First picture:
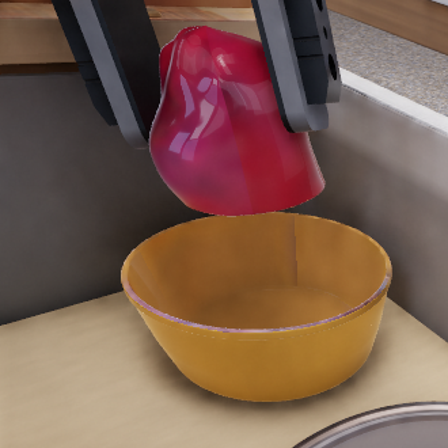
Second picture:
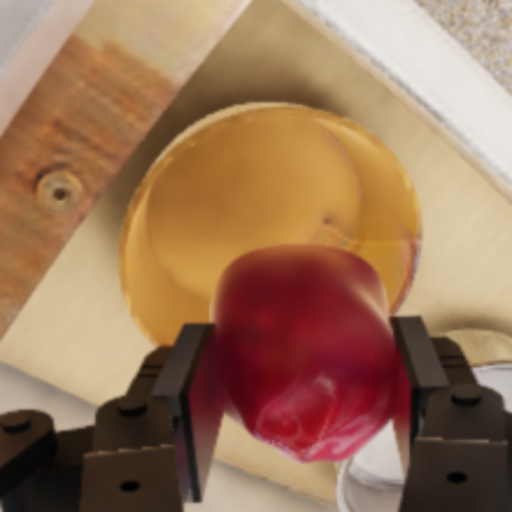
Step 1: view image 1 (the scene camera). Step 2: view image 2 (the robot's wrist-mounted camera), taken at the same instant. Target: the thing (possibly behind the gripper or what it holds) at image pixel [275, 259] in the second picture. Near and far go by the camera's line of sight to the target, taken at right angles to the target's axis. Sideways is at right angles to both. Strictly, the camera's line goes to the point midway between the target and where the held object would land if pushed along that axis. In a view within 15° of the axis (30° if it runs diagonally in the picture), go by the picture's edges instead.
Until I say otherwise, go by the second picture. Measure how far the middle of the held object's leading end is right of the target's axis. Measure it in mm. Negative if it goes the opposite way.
-1
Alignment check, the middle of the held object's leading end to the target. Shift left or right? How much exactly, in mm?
1 mm right
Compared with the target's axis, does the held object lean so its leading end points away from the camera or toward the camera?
Away
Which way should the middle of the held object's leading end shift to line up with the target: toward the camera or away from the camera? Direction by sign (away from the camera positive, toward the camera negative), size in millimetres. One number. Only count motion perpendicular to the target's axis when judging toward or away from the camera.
-1
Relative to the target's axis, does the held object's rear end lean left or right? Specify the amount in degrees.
6° left
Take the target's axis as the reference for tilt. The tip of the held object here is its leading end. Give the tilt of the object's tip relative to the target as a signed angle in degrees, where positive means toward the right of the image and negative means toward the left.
+6°
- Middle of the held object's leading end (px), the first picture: [252, 189]
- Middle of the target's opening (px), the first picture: [266, 264]
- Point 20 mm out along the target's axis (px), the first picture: [258, 207]
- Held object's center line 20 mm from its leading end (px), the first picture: [235, 119]
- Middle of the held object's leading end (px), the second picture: [296, 316]
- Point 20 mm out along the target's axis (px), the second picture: [293, 298]
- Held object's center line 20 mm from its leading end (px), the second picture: [309, 366]
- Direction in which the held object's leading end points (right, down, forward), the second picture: [-0.15, -0.46, 0.88]
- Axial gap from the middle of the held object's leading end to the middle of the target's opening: 26 mm
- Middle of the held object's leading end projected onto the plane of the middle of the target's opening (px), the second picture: [273, 263]
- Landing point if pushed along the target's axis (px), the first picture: [263, 265]
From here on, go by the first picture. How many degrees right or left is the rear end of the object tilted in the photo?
5° left.
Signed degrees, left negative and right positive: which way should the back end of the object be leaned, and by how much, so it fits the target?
+5°
